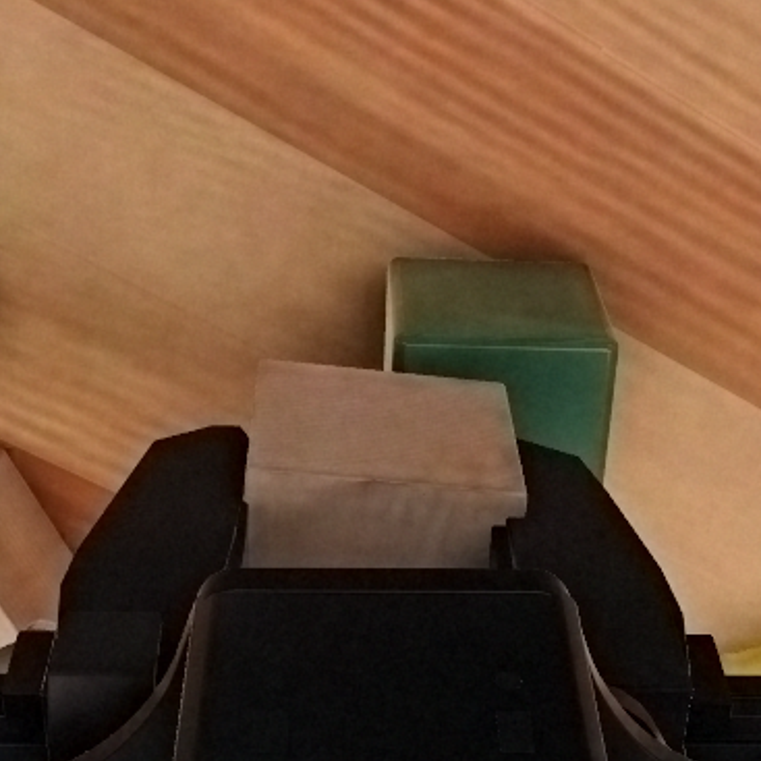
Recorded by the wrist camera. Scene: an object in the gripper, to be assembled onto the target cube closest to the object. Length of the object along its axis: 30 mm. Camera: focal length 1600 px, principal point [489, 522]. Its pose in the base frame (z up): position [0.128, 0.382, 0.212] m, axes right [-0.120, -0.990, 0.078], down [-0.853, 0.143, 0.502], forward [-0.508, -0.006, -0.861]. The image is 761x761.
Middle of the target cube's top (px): [500, 442]
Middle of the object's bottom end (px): [370, 474]
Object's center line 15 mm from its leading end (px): [372, 533]
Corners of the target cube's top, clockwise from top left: [393, 335], [622, 342], [598, 541], [385, 537]
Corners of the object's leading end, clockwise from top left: [259, 355], [505, 380], [472, 583], [242, 564]
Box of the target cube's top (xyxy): [385, 335, 622, 541]
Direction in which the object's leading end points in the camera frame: [-0.08, -0.48, 0.87]
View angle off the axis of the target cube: 28 degrees
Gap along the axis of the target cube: 0.0074 m
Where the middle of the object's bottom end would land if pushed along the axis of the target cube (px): [369, 447]
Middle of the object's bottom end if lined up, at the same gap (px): [505, 469]
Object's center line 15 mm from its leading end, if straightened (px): [372, 535]
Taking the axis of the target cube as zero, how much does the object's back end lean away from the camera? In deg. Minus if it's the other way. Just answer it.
-1
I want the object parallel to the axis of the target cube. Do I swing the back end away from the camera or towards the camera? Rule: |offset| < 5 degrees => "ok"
ok
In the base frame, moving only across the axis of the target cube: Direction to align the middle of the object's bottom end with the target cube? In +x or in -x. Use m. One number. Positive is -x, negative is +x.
0.0021
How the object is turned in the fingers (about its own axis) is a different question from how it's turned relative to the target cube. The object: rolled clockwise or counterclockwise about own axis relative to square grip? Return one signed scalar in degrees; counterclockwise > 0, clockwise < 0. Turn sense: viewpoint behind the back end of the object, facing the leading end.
-5
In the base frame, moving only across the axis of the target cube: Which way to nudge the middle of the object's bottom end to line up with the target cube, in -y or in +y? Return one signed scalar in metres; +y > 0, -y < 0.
-0.0168
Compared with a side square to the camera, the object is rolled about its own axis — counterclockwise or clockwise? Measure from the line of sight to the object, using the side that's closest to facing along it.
Clockwise
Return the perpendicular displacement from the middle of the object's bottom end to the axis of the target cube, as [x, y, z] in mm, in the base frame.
[-2.1, -16.8, 0.0]
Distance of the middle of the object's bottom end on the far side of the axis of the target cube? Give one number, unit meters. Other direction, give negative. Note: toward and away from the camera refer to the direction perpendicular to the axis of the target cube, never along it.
-0.0014
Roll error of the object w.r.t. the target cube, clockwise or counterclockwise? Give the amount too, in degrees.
4 degrees clockwise
